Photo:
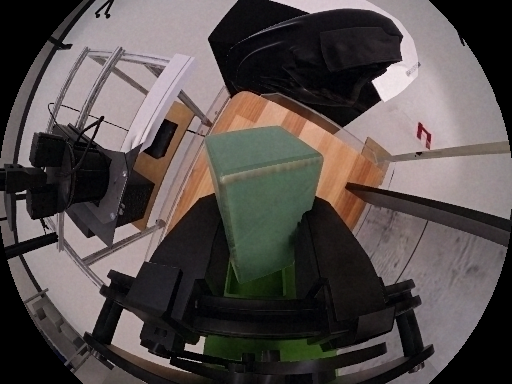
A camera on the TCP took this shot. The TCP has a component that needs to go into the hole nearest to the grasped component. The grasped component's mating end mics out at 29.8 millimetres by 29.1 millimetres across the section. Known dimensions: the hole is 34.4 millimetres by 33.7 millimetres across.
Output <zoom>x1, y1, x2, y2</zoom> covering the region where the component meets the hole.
<zoom>110, 90, 350, 330</zoom>
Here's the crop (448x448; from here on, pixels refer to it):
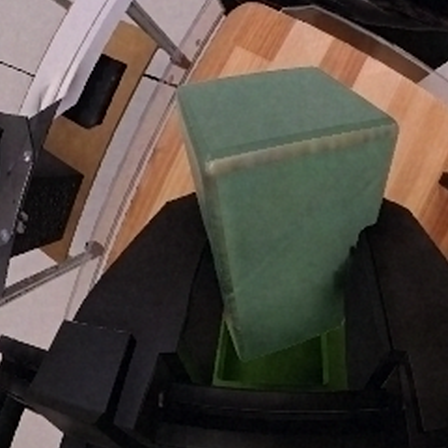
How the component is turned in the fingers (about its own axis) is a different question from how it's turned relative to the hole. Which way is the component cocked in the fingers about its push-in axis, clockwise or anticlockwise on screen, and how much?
anticlockwise, 24°
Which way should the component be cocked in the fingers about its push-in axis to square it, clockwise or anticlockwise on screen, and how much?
clockwise, 24°
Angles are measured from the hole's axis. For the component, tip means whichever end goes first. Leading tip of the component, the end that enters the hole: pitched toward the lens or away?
Away
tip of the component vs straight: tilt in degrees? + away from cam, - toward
+3°
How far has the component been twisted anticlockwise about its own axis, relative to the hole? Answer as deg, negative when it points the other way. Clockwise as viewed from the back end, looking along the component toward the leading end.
23
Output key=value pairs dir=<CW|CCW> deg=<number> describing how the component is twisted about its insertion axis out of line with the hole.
dir=CCW deg=23
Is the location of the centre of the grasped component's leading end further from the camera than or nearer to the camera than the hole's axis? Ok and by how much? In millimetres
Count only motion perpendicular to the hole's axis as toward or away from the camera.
0 mm
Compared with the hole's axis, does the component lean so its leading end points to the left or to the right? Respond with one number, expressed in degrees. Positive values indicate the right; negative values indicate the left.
1
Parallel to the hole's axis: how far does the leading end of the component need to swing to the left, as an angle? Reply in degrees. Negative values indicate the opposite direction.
1
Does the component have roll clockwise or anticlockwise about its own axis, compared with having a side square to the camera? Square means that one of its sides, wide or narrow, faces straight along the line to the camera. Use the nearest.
Anticlockwise
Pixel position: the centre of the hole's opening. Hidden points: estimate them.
(274, 337)
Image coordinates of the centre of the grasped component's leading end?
(275, 304)
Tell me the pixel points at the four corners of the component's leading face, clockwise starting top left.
(212, 281), (301, 254), (344, 326), (241, 364)
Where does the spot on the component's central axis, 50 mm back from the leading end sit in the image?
(274, 155)
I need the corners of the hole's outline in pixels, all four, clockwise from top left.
(228, 294), (323, 297), (329, 384), (216, 379)
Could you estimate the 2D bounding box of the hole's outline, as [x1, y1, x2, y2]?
[216, 294, 329, 384]
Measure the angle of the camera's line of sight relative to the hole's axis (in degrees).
28 degrees
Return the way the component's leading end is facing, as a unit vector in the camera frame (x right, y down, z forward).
[0.01, 0.78, 0.63]
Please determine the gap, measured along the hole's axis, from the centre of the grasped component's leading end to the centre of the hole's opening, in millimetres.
19 mm
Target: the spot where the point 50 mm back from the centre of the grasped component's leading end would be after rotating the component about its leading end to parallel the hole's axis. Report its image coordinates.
(280, 149)
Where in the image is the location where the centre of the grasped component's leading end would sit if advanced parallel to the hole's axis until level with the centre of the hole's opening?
(273, 336)
